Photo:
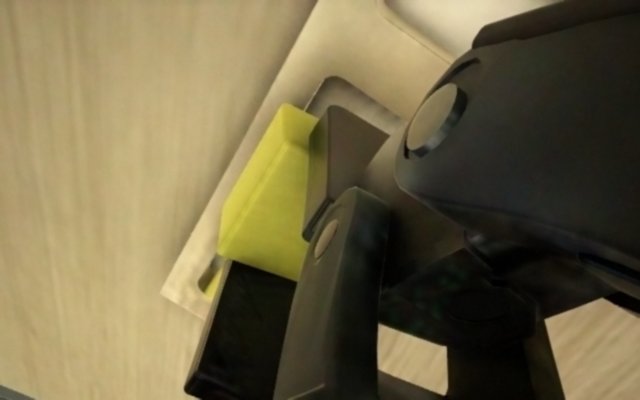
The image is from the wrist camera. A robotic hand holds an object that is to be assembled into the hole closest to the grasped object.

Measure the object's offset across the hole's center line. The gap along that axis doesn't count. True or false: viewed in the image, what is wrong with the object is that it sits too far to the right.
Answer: False

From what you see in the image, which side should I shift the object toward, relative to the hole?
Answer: The right

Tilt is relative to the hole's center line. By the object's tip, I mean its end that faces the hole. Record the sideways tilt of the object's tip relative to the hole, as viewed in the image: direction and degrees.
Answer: Left, 19°

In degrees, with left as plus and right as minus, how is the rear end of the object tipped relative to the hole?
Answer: -19°

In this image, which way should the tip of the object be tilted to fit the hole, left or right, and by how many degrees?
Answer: Right, 19 degrees
